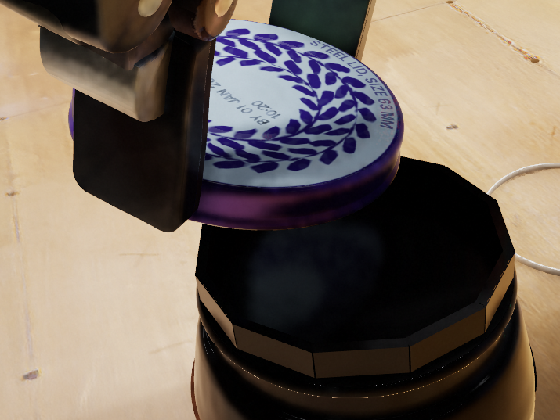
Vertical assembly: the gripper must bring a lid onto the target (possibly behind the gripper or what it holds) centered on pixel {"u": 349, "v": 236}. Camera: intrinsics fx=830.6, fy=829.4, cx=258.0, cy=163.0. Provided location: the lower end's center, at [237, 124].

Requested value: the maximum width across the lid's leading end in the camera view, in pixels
334
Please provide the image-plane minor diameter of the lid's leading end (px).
180
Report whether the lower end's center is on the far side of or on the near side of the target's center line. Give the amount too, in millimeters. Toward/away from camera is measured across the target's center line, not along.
23 mm to the far side
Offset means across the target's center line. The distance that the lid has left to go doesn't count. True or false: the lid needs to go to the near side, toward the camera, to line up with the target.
True
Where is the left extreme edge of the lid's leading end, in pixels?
[69, 108]
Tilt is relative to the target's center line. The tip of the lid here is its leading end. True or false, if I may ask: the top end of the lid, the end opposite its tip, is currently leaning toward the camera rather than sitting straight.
True
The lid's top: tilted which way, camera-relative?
Toward the camera.
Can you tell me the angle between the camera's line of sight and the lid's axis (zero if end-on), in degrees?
58
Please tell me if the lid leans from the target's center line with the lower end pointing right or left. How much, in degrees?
15° left
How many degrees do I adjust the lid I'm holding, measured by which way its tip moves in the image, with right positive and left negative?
15°
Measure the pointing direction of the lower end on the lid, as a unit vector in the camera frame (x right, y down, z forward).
[-0.14, 0.81, 0.57]
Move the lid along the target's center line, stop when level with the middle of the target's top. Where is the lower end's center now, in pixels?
[245, 180]
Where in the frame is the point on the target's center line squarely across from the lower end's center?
[344, 176]
